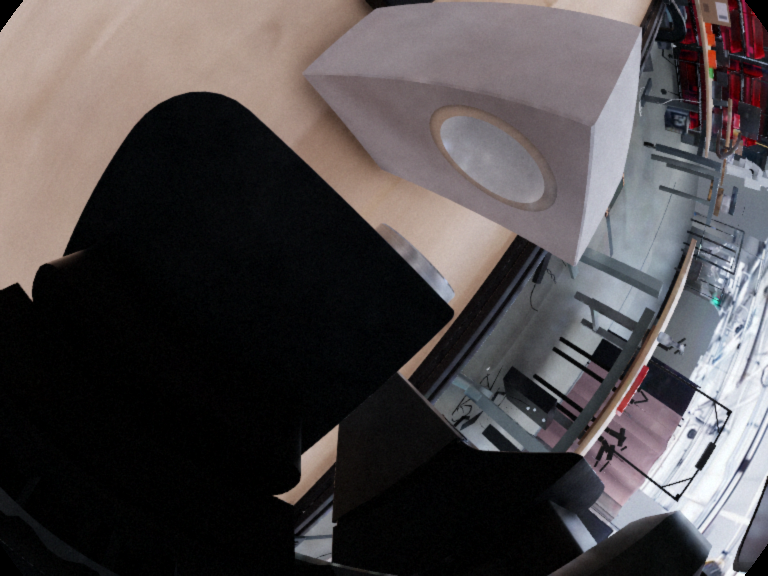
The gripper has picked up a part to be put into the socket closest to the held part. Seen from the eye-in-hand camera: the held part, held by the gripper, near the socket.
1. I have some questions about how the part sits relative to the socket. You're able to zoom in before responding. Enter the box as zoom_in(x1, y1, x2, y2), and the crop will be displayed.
zoom_in(330, 40, 590, 300)
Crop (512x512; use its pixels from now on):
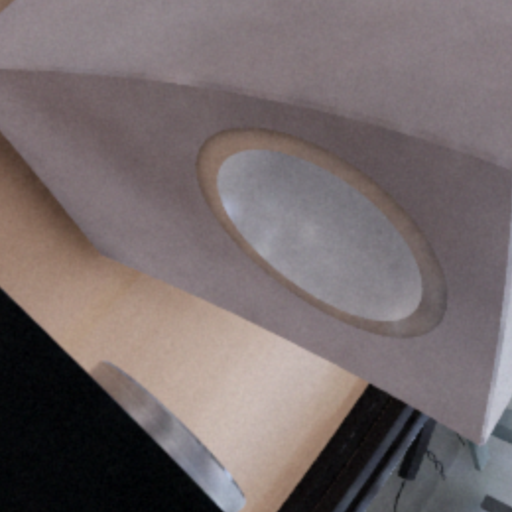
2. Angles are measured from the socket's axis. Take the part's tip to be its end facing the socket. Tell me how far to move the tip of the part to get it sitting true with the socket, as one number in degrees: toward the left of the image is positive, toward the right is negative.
7°
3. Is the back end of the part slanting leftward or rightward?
It slants leftward.
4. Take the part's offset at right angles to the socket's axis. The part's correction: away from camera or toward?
Toward the camera.
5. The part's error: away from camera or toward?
Away from the camera.
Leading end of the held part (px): [173, 431]
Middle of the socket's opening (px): [315, 240]
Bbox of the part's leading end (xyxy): [101, 358, 247, 502]
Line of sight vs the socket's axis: 62°
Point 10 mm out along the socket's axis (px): [275, 294]
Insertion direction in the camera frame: [0.60, -0.80, -0.02]
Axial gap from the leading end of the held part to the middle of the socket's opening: 30.3 mm
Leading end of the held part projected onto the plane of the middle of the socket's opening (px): [288, 278]
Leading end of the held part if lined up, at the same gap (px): [182, 419]
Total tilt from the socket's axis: 7°
